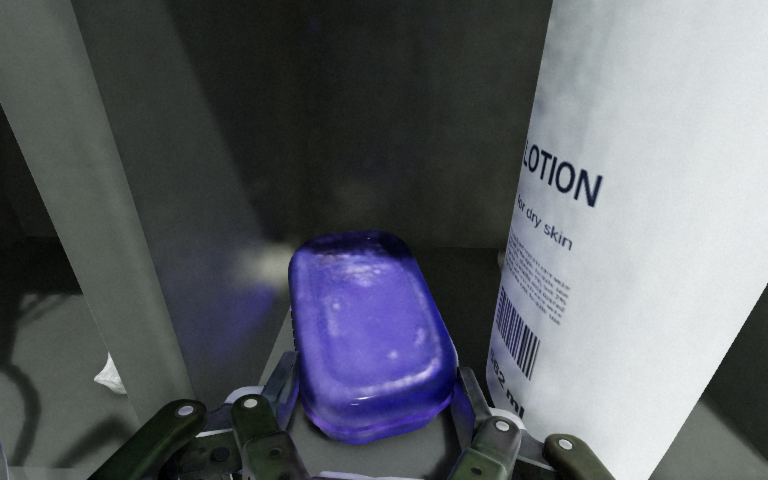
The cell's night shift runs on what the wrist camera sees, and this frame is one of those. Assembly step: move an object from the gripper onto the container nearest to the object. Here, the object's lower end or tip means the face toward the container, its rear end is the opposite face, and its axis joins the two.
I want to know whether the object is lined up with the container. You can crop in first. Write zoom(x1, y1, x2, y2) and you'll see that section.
zoom(230, 90, 620, 480)
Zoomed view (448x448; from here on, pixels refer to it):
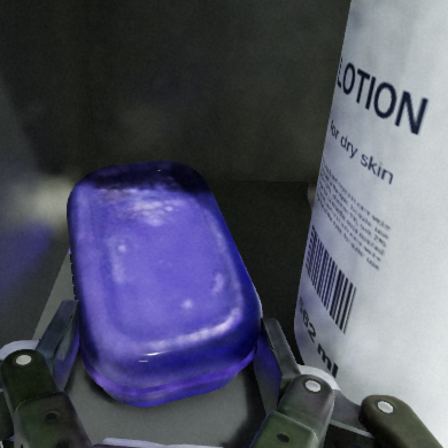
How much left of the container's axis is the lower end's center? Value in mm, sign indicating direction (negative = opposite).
-0.7
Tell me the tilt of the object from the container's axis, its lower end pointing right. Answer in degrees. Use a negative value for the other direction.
-3
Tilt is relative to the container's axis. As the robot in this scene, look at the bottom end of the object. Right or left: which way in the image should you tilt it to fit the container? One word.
right
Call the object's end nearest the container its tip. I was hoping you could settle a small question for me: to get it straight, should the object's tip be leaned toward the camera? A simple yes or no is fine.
Yes
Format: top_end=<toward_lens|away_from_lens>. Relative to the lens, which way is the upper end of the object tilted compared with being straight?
top_end=toward_lens
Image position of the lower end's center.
(155, 254)
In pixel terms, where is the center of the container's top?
(154, 280)
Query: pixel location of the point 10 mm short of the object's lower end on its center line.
(156, 240)
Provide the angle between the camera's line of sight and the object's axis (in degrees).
36 deg
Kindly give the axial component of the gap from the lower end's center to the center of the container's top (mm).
15.1 mm
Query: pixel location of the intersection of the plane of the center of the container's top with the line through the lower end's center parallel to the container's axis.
(155, 280)
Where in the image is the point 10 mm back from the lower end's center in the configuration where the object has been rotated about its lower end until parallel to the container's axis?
(155, 236)
